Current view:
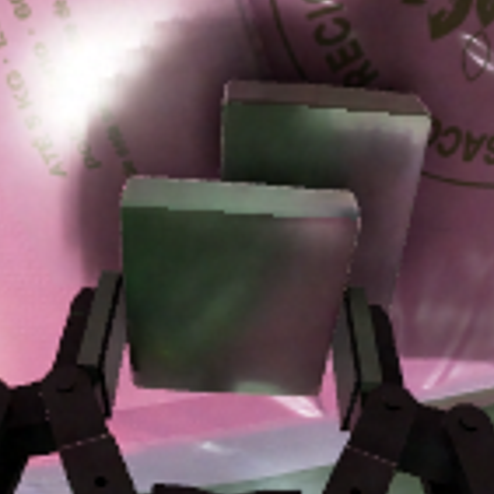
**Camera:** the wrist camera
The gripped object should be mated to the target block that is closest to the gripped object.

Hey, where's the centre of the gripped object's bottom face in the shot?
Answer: (233, 283)
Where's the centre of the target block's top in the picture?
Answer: (314, 237)
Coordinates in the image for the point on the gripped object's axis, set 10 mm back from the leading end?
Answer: (232, 307)
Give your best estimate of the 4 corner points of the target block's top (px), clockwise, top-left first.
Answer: (223, 100), (434, 117), (383, 342), (213, 334)
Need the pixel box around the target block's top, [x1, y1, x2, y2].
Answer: [213, 100, 434, 342]
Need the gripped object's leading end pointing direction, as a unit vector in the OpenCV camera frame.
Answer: [-0.03, -0.58, 0.81]
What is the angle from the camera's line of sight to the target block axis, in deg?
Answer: 34
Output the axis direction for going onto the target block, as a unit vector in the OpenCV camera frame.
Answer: [-0.02, -0.52, 0.85]
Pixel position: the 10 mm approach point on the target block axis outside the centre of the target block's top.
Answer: (316, 257)
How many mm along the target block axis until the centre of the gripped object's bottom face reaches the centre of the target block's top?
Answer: 6 mm
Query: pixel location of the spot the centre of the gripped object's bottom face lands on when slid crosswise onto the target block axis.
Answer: (315, 248)
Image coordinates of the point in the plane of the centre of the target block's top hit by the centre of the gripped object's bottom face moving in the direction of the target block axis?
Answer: (233, 271)
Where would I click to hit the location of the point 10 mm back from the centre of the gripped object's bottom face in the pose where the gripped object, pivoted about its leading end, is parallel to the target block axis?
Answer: (231, 305)
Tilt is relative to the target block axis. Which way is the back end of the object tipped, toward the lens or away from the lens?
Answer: Away from the lens
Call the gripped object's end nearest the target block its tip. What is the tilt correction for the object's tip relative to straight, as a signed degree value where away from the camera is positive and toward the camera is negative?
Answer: +4°
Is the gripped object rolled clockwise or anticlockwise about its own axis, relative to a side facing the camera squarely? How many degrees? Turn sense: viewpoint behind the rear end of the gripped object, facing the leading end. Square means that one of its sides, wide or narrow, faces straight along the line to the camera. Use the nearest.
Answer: 2° clockwise
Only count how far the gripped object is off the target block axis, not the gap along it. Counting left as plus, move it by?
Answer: -24 mm
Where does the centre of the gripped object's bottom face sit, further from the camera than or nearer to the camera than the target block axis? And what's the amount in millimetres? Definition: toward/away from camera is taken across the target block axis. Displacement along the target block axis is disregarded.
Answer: 12 mm further
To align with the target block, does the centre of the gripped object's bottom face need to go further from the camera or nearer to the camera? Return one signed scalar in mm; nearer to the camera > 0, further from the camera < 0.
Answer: 12
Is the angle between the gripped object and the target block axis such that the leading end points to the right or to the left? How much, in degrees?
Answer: 1° left
